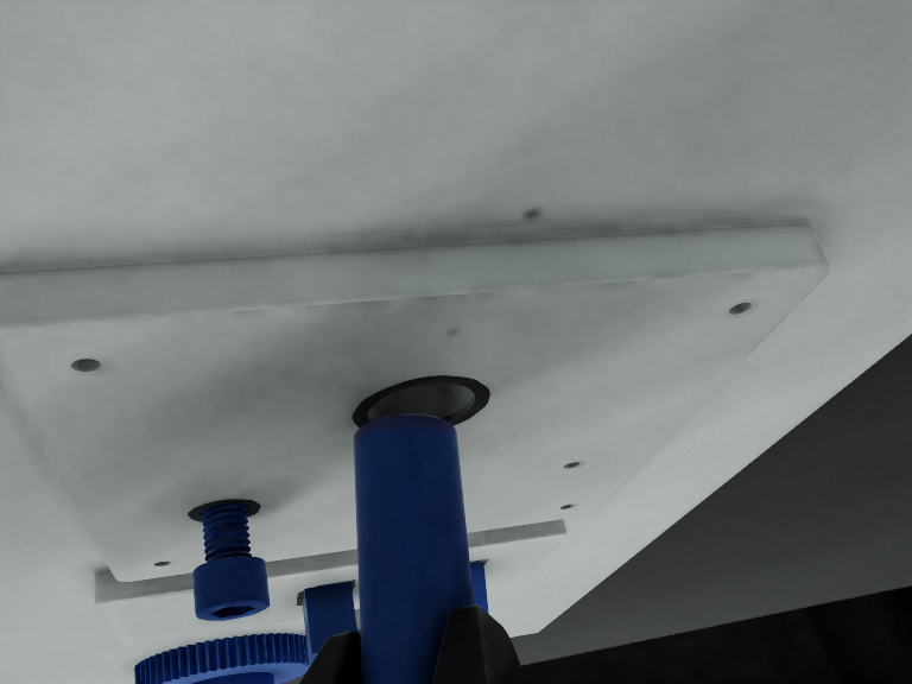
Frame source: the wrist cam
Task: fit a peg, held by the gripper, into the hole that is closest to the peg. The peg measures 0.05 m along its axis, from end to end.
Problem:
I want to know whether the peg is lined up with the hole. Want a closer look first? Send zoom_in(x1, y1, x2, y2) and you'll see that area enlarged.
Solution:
zoom_in(100, 234, 550, 684)
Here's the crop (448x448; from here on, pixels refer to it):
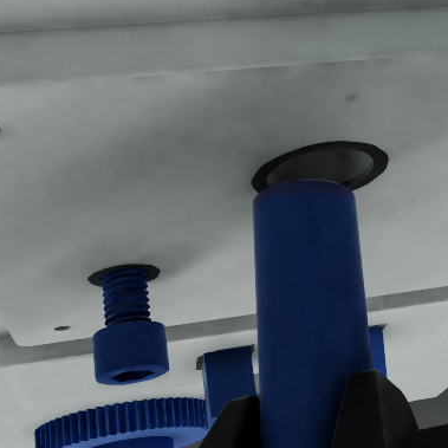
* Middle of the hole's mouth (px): [320, 173]
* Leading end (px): [304, 199]
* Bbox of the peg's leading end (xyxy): [252, 177, 355, 220]
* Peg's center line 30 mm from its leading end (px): [315, 396]
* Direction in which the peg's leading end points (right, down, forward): [-0.08, -0.86, 0.51]
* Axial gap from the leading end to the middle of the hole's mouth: 4 mm
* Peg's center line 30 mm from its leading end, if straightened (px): [339, 395]
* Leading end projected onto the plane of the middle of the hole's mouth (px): [299, 176]
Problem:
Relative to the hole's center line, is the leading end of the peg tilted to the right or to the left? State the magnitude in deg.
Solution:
Right, 6°
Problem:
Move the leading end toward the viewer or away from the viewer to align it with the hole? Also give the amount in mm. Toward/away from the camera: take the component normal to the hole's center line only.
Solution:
0 mm
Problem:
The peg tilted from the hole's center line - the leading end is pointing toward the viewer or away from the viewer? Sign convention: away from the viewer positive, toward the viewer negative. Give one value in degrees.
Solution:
4
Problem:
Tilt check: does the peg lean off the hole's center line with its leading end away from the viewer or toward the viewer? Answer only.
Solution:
Away
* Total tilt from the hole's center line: 7°
